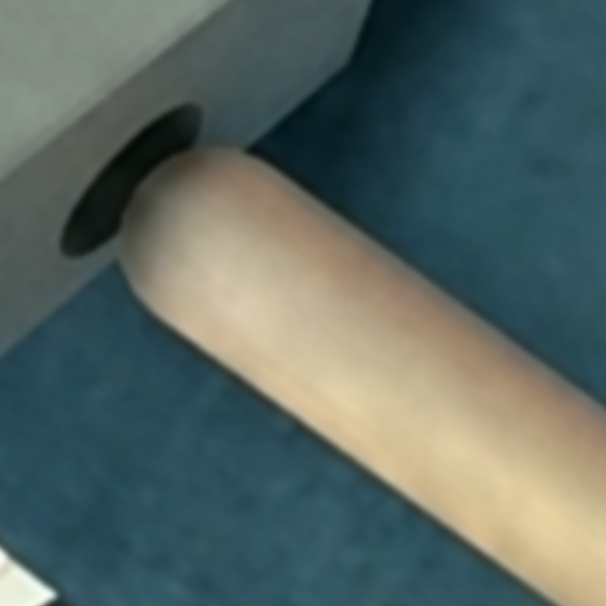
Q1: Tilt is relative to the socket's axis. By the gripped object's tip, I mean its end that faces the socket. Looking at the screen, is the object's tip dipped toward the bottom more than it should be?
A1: Yes
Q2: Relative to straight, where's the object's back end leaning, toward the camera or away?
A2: It's leaning toward the camera.
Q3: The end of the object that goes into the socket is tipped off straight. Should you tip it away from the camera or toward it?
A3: toward
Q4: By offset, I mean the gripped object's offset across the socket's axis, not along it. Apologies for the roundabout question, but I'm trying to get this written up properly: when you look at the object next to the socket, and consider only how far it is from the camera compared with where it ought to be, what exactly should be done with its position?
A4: Move it closer to the camera
